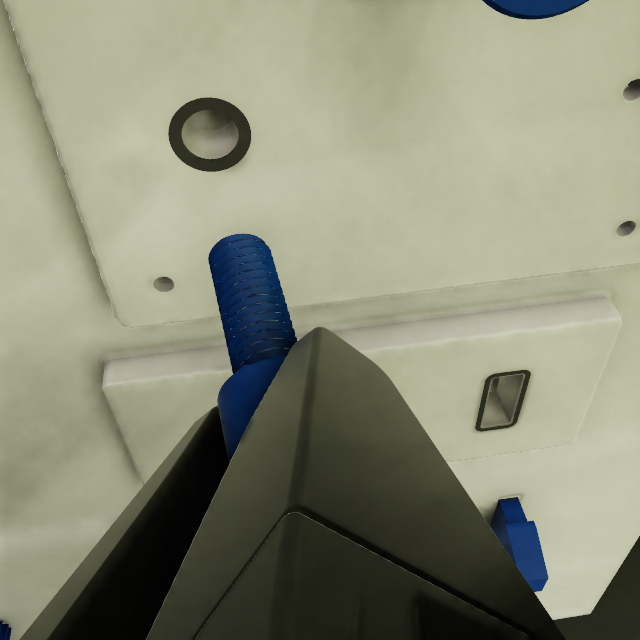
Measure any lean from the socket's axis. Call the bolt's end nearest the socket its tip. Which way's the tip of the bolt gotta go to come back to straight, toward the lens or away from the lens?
Away
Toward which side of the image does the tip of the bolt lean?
Left
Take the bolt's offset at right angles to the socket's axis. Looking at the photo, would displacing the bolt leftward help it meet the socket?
Yes
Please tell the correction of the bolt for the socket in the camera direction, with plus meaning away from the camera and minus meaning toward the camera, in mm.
-1.6 mm
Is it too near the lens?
No
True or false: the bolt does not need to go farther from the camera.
True
